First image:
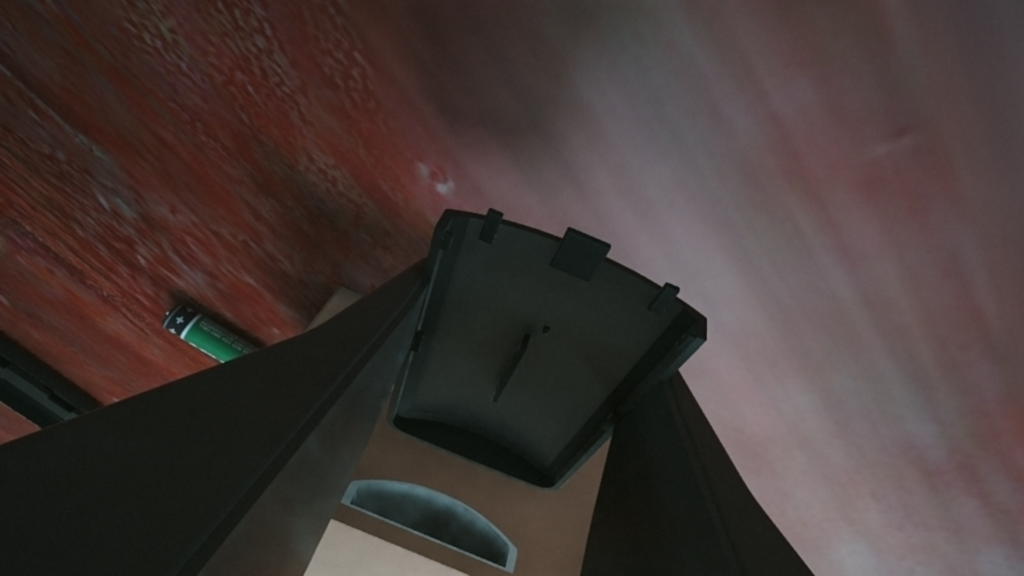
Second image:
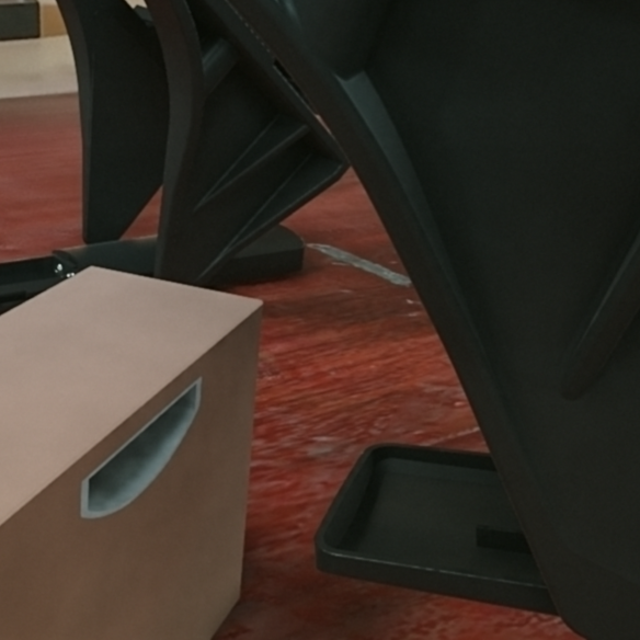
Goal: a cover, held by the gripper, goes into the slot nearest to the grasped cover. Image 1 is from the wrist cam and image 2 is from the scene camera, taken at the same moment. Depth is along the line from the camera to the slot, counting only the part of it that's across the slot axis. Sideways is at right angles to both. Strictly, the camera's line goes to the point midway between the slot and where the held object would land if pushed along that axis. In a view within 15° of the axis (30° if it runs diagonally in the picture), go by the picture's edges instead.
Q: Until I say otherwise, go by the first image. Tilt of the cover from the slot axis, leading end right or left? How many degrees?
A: 0 deg

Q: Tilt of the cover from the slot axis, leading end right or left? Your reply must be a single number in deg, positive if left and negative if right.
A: 0

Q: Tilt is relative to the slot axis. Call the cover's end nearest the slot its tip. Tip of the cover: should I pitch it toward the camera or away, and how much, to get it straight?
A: Toward, 7°

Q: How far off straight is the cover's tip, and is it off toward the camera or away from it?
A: 7°, away from the camera

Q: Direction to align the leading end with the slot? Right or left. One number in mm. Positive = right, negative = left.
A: 0

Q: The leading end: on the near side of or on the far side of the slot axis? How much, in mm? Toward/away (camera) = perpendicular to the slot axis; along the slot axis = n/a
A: 0 mm

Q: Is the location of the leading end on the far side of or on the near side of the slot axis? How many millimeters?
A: 0 mm
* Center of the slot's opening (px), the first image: (435, 515)
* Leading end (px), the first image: (474, 445)
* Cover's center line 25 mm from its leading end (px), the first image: (508, 384)
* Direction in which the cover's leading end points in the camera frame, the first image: [-0.29, 0.63, 0.73]
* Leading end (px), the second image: (339, 512)
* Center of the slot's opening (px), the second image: (146, 456)
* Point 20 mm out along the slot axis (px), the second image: (266, 489)
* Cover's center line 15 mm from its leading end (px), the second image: (445, 527)
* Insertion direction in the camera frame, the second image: [-0.89, -0.16, 0.44]
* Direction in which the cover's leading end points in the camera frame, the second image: [-0.90, -0.03, 0.44]
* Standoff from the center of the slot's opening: 31 mm
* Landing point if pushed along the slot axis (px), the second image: (146, 458)
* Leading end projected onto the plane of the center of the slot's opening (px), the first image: (435, 512)

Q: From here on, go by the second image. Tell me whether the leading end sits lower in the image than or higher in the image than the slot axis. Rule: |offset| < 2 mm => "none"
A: none
